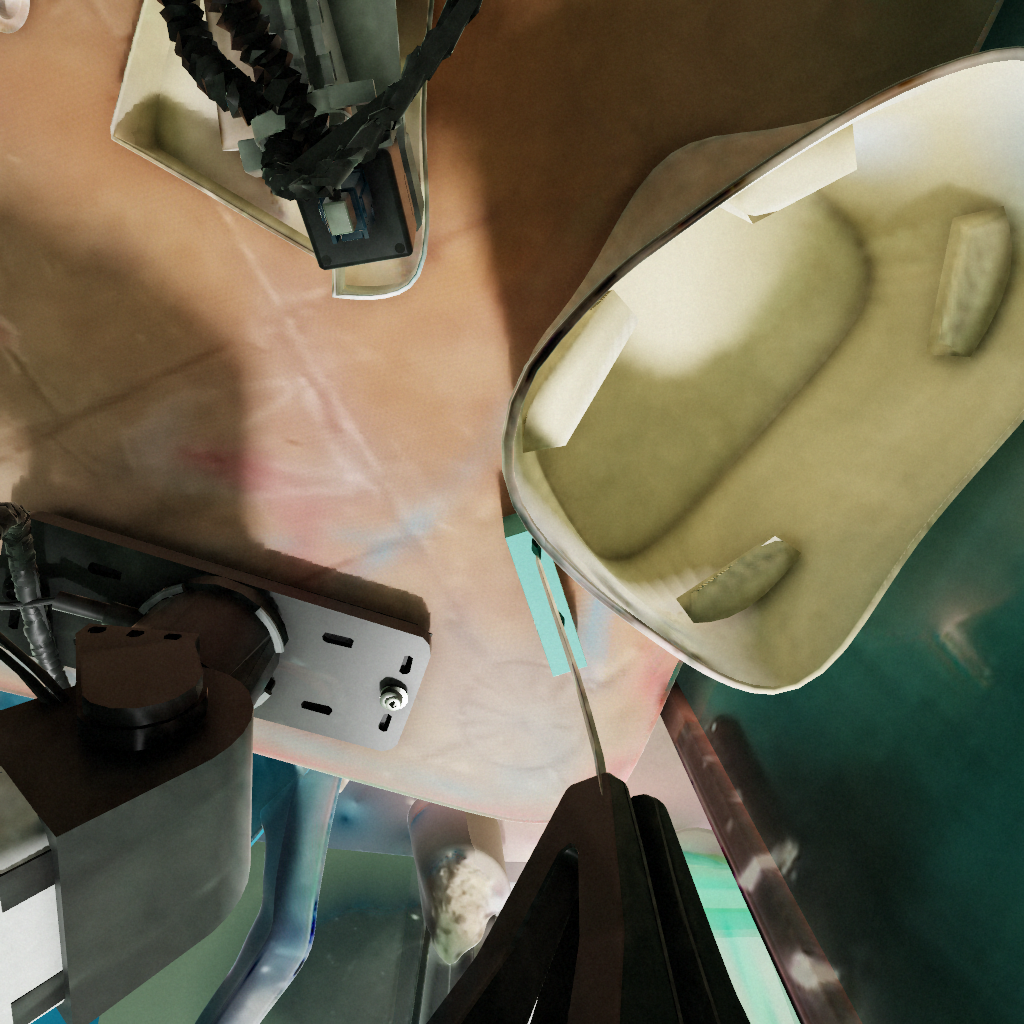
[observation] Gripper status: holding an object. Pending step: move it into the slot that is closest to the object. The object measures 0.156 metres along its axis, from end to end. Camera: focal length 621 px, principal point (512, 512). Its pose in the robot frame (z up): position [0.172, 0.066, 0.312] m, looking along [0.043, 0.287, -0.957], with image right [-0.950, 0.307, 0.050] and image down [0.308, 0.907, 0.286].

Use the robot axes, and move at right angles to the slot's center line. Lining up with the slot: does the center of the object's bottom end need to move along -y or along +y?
+y
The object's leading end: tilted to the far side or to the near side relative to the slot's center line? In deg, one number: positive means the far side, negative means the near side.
+1
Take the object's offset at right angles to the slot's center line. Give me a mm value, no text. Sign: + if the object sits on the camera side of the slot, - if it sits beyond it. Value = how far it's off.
5
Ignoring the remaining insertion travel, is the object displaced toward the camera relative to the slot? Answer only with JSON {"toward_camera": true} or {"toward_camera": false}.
{"toward_camera": true}
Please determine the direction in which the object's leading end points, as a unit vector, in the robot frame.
[0.02, 0.02, -1.00]
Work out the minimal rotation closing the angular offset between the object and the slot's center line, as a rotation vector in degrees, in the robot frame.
[-1, 1, 0]
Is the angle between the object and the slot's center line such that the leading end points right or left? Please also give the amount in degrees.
1° left
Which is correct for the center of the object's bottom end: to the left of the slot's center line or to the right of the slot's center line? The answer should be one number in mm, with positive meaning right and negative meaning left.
-1
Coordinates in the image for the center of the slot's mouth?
(536, 549)
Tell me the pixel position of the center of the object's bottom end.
(538, 561)
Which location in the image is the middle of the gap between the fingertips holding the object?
(616, 794)
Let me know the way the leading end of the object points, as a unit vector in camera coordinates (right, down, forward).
[-0.06, -0.26, 0.96]
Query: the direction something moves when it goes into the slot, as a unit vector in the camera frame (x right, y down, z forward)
[-0.05, -0.29, 0.96]
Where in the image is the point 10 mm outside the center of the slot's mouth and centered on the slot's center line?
(538, 556)
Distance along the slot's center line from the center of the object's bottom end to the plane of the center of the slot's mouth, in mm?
27 mm
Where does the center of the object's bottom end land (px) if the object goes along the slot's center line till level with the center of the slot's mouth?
(532, 539)
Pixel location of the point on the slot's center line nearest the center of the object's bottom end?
(542, 571)
